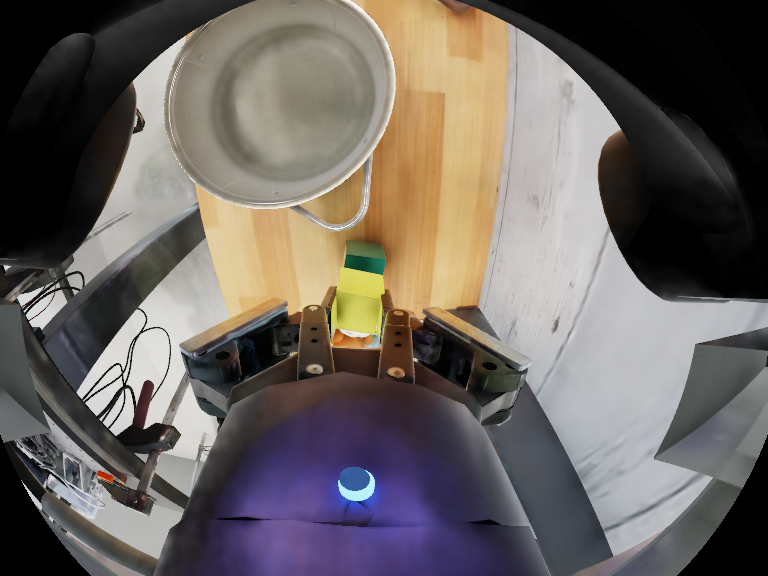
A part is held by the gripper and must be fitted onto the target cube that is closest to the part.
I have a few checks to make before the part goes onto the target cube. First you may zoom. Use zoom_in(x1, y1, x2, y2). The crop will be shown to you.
zoom_in(300, 220, 420, 340)
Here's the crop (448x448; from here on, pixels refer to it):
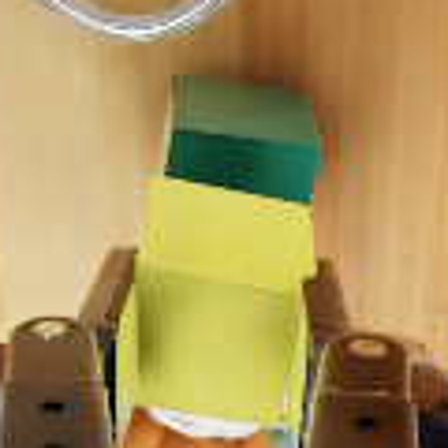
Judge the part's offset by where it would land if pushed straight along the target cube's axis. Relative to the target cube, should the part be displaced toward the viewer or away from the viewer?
Toward the viewer
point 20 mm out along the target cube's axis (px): x=239, y=258
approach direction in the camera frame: [-0.11, -0.52, 0.85]
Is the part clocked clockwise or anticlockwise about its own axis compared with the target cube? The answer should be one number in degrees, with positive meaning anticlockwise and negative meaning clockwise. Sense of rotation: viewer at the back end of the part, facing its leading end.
-2
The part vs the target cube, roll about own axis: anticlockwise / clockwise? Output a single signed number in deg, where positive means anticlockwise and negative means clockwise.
-2
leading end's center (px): x=215, y=255
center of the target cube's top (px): x=234, y=205
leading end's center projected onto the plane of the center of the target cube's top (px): x=213, y=218
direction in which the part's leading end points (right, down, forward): [-0.05, -0.54, 0.84]
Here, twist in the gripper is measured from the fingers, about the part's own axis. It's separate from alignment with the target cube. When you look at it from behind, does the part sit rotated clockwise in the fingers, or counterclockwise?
clockwise
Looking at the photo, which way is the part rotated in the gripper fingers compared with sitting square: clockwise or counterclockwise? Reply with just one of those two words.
clockwise
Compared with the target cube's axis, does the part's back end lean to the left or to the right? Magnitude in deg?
left, 3°
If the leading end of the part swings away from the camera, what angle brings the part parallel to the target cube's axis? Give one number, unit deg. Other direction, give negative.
1
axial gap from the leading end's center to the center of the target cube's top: 14 mm
